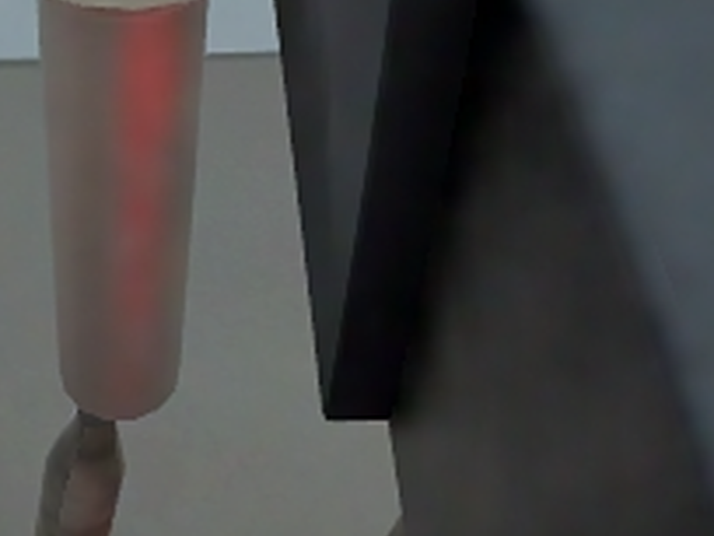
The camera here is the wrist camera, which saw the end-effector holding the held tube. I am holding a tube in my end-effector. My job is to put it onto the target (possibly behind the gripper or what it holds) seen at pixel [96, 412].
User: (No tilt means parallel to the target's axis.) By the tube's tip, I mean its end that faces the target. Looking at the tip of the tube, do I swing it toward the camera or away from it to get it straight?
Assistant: Toward
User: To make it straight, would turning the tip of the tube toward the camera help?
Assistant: Yes
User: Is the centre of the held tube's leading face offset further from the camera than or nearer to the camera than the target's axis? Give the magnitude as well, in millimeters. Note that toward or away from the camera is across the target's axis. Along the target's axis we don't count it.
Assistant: 0 mm
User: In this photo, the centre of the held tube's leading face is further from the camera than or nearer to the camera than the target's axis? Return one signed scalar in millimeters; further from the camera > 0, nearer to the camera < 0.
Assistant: 0
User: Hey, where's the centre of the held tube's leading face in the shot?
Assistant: x=119, y=369
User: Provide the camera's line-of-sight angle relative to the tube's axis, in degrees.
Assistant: 28°
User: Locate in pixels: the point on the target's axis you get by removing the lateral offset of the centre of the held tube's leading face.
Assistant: x=104, y=368
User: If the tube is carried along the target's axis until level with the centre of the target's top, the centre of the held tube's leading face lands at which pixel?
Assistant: x=110, y=413
